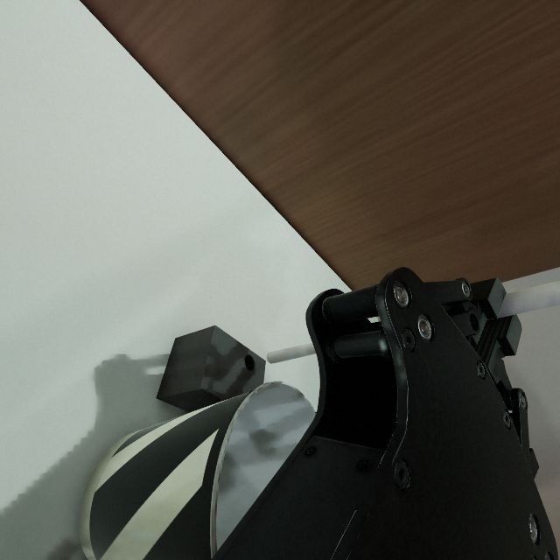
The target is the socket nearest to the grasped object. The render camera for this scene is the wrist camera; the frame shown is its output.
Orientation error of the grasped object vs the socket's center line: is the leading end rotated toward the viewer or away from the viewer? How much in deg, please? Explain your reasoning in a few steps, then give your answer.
If it were straight, the grasped object would be seen about 57° from end-on
It's seen about 43° from end-on
Its tail end leans 57 - 43 = 14° toward the viewer, so its leading end points away from the viewer
=> 14 degrees away

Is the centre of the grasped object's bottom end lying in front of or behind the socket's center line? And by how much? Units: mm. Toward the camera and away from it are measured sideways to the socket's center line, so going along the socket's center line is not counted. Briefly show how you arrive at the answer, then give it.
Leading end at (270, 357), socket at (249, 362)
Gap along the axis ≈ 21.4 mm
Pushed straight in, it lands at (245, 363)
Its miss has a component of 4.8 px toward the viewer
Scale that way ≈ 0.87 px/mm
Offset = 4.8 / 0.87 = 5.5 mm
=> 5.5 mm in front

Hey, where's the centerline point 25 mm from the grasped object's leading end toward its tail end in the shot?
(298, 351)

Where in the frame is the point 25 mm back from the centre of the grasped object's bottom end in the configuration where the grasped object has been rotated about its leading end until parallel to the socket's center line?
(304, 350)

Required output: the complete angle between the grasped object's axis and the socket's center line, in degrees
15
